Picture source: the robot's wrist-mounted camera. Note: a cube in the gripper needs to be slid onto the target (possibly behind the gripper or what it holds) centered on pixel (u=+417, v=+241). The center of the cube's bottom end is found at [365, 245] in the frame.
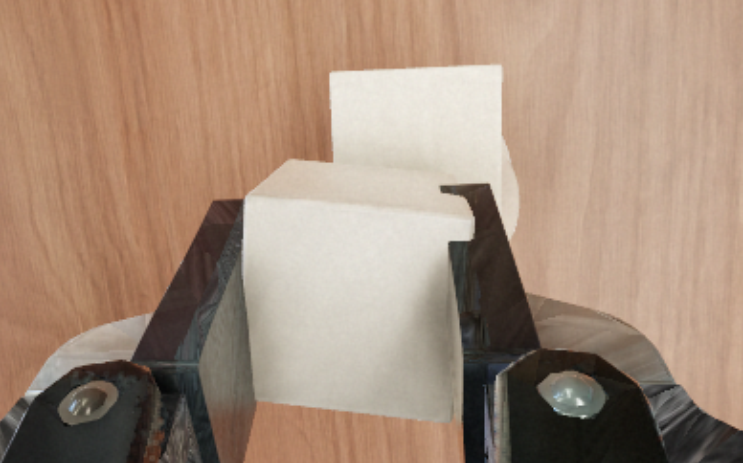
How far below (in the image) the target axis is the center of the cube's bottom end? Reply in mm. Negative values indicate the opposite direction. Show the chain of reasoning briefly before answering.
Leading end at [365, 245], target at [417, 241]
Gap along the axis ≈ 4.6 mm
Pushed straight on, it lands at [367, 239]
Its miss has a component of 0.0 px toward the top of the picture
Scale that way ≈ 5.39 px/mm
Offset = 0.0 / 5.39 = 0.0 mm
Final answer: 0.0
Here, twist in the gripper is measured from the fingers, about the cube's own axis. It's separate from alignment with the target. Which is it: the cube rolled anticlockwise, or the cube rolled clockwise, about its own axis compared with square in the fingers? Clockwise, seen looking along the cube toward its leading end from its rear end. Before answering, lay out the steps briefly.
Across its leading end, its midline runs from [283, 237] to [449, 254]
Square in the fingers, that would run from [283, 249] to [449, 242]
So it's rolled about 8° clockwise
Final answer: Clockwise
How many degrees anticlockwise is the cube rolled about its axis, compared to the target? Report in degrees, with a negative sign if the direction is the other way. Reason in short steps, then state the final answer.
Across its leading end, its midline runs from [283, 237] to [449, 254]
Matched to the target, that would run from [283, 247] to [449, 244]
So it's rolled about 7° clockwise
Final answer: -7
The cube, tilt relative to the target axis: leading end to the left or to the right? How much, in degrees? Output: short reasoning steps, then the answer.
Leading end at [365, 245]
20 mm back along its center line: [358, 285]
If it were straight, that would be at [353, 282]
The difference has a component of 5.0 px to the right
At about 7.04 px/mm, that's 5.0 / 7.04 = 0.7 mm
Its rear end leans asin(0.7 / 20) = 2° that way, so its leading end points to the left
Final answer: Left, 2°
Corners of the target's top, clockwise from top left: [327, 71], [503, 62], [501, 400], [342, 395]
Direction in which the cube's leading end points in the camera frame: [0.11, -0.22, 0.97]
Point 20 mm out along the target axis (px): [417, 275]
